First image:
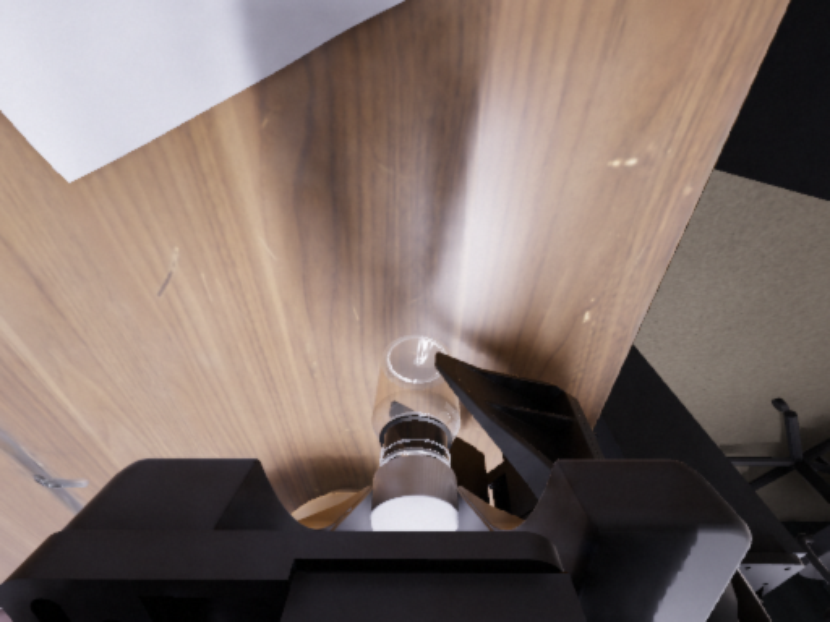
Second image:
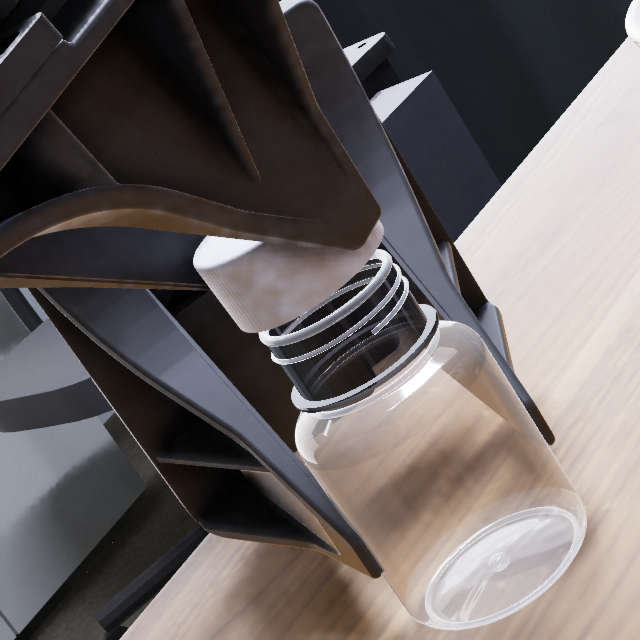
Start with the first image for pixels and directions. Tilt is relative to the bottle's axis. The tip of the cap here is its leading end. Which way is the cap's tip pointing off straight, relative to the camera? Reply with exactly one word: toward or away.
away

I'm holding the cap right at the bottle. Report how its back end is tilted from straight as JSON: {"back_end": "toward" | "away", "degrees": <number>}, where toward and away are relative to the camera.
{"back_end": "toward", "degrees": 3}

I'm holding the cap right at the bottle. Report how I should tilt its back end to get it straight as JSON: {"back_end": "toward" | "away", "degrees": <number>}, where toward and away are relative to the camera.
{"back_end": "away", "degrees": 3}

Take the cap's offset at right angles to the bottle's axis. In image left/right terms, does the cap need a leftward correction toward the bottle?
Yes
